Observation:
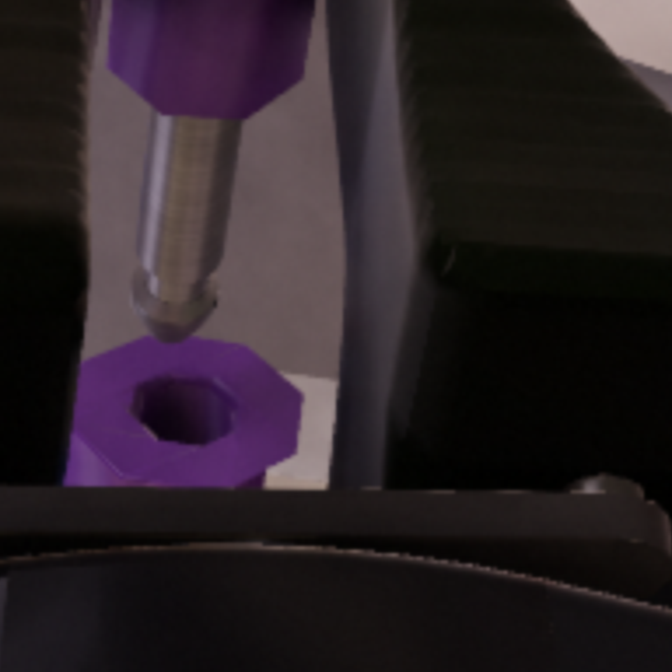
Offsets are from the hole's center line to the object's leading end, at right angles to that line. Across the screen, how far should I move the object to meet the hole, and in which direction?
2.5 mm to the right
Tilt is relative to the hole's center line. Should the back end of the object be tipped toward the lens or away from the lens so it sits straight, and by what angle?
Away from the lens, 19.5°
